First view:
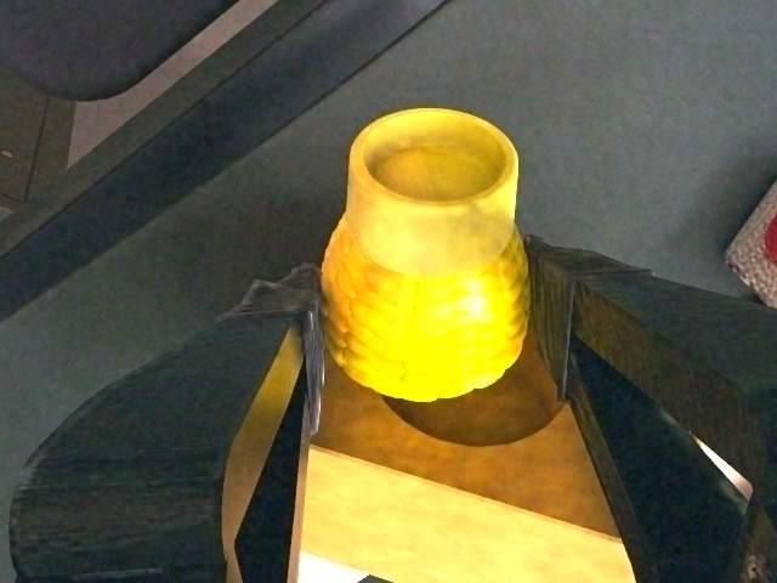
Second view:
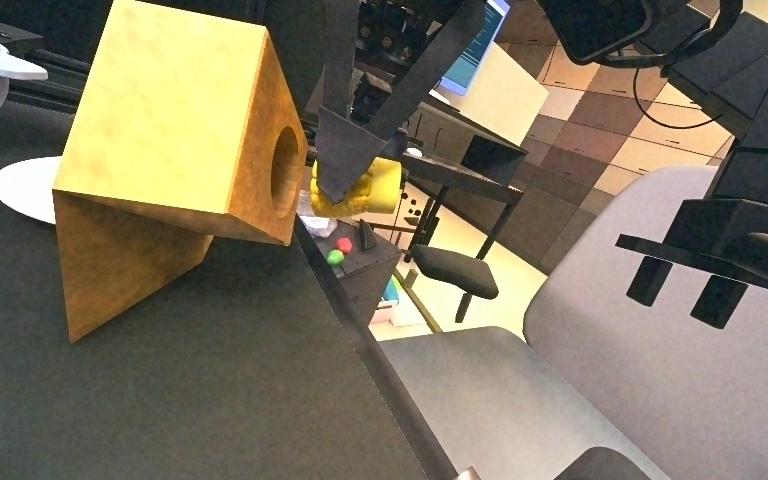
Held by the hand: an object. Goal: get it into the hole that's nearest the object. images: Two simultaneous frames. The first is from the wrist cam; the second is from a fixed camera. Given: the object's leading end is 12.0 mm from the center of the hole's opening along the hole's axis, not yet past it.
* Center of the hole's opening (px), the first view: x=471, y=361
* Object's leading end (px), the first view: x=421, y=322
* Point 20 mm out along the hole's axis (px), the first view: x=481, y=291
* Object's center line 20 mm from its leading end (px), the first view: x=427, y=245
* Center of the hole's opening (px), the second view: x=286, y=173
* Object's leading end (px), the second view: x=318, y=177
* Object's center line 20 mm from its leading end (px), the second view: x=358, y=183
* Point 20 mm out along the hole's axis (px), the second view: x=331, y=180
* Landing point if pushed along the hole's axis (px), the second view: x=293, y=173
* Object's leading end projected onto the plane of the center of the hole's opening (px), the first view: x=418, y=363
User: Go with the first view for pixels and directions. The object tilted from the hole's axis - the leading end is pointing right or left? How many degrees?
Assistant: 0°
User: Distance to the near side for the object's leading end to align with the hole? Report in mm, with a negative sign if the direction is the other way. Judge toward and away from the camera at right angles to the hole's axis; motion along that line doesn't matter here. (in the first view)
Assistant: -2
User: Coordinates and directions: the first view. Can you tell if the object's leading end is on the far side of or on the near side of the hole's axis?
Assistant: Near side
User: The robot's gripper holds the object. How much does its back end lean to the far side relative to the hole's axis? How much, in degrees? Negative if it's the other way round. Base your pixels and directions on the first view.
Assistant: -1
